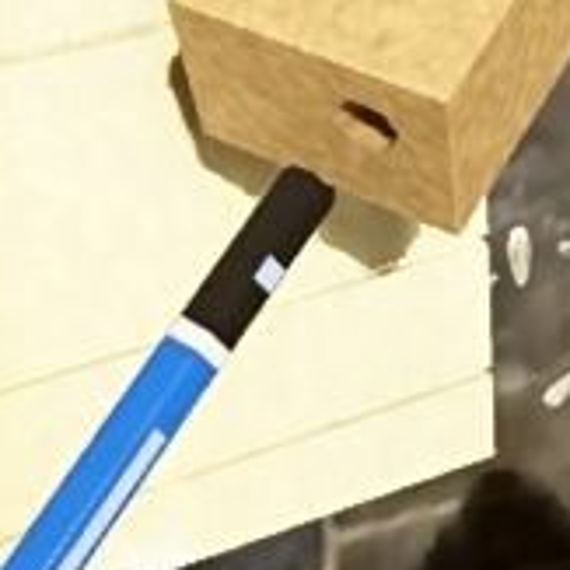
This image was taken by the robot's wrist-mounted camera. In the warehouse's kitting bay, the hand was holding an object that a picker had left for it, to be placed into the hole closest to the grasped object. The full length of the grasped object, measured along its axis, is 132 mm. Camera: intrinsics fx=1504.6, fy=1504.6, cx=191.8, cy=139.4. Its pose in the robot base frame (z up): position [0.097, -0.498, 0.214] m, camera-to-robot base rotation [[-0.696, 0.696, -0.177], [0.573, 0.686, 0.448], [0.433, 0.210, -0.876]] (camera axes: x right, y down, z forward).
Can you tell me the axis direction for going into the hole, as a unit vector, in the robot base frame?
[-0.96, 0.00, -0.29]
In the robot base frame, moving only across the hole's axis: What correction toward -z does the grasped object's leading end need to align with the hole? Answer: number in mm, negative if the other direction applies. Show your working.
Move to the right ≈ 1.7 mm, along [-0.17, 0.82, 0.55]
Move further from the camera ≈ 3.4 mm, along [0.24, 0.57, -0.78]
z: 1.7 × 0.55 + 3.4 × -0.78 = -1.7 mm
So: 1.7
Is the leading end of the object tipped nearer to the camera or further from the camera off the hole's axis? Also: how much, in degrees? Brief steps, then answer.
If it were straight, the object would be seen about 63° from end-on
It's seen about 71° from end-on
Its back end leans 71 - 63 = 8° further from the camera, so its leading end points nearer to the camera
So: 8 degrees nearer
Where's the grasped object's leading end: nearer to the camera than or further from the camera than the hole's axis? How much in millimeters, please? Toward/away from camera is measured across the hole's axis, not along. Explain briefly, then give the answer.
Leading end at (313, 177), hole at (366, 125)
Gap along the axis ≈ 11.6 mm
Pushed straight in, it lands at (361, 106)
Its miss has a component of 13.8 px nearer to the camera
Scale that way ≈ 4.11 px/mm
Offset = 13.8 / 4.11 = 3.4 mm
So: 3.4 mm nearer
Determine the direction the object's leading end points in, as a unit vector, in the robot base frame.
[-0.98, -0.07, -0.19]
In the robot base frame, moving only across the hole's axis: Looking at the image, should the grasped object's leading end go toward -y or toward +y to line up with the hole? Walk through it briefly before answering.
Move to the right ≈ 1.7 mm, along [-0.17, 0.82, 0.55]
Move further from the camera ≈ 3.4 mm, along [0.24, 0.57, -0.78]
y: 1.7 × 0.82 + 3.4 × 0.57 = 3.3 mm
So: +y
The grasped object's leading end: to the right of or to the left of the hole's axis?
Left
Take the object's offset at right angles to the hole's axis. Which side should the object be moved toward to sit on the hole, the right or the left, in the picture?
right
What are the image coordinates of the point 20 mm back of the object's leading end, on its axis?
(217, 315)
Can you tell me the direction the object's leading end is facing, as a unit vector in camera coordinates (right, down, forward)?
[0.56, -0.77, 0.31]
